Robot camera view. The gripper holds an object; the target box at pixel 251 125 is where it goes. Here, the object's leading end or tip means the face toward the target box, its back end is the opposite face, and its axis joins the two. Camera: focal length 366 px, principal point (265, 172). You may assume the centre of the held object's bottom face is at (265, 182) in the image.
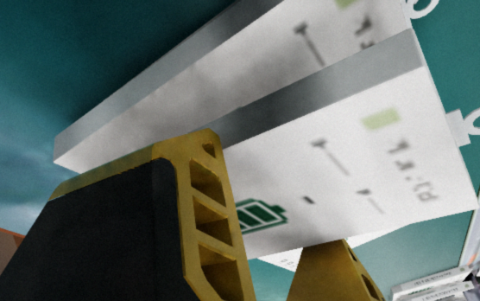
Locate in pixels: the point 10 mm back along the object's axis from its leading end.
(264, 205)
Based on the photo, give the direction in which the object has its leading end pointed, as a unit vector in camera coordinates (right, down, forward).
[0.01, -0.85, 0.53]
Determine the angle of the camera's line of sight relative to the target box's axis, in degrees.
50
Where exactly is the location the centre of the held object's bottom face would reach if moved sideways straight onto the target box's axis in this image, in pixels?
(265, 172)
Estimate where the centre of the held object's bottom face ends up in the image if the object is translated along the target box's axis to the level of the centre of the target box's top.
(251, 136)
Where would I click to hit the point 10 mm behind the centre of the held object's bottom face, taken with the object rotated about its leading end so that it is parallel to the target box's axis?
(271, 204)
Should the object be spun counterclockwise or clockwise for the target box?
Clockwise
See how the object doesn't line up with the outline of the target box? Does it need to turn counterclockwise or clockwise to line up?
clockwise
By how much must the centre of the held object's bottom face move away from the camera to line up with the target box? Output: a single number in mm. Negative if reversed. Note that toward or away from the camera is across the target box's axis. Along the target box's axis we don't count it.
-7
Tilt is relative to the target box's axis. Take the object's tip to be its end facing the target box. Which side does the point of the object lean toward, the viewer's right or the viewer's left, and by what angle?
The viewer's right, 14°
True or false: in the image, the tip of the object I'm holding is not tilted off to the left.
True
